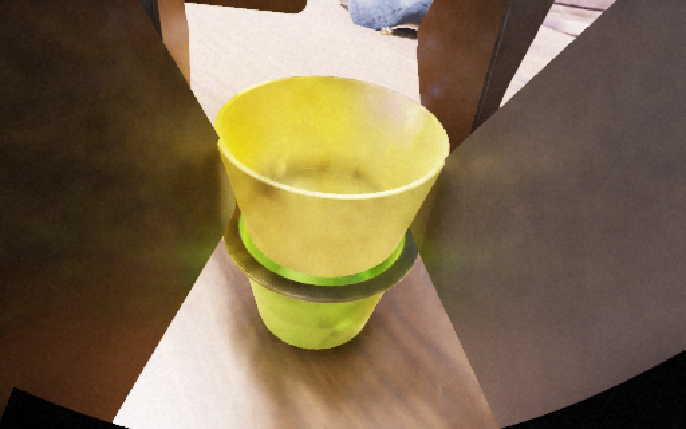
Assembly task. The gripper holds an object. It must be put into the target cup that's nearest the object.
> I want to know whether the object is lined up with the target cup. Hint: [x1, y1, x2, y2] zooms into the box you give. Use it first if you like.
[110, 20, 460, 370]
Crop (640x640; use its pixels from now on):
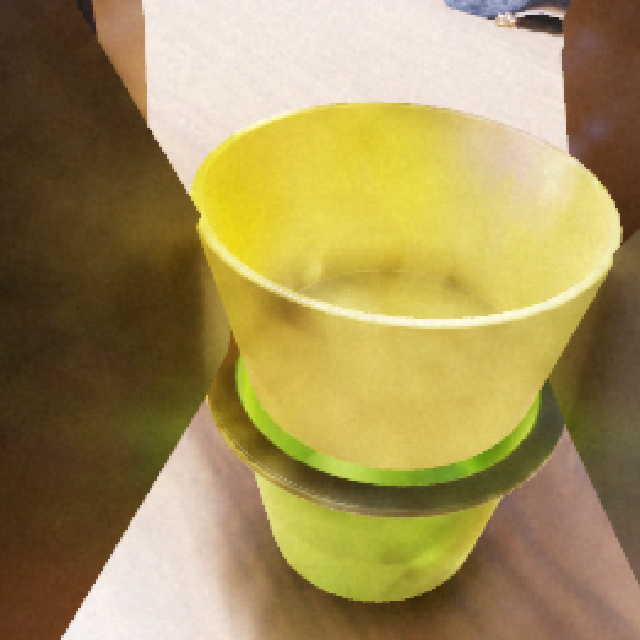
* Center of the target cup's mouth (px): (392, 367)
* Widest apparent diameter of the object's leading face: 290 px
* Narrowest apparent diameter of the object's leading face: 199 px
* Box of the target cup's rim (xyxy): [236, 283, 540, 482]
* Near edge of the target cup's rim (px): (378, 482)
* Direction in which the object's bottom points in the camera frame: [-0.10, 0.73, 0.67]
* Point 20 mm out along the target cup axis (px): (404, 257)
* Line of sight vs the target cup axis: 50 degrees
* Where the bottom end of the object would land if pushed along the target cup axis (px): (391, 382)
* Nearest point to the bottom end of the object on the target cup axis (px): (394, 342)

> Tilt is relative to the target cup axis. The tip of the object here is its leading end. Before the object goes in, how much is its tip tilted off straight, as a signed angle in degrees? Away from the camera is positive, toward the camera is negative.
+4°

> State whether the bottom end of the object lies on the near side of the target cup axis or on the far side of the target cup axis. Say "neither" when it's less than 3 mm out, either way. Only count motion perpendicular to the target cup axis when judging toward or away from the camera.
Near side

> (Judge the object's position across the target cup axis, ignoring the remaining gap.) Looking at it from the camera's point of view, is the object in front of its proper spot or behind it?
front
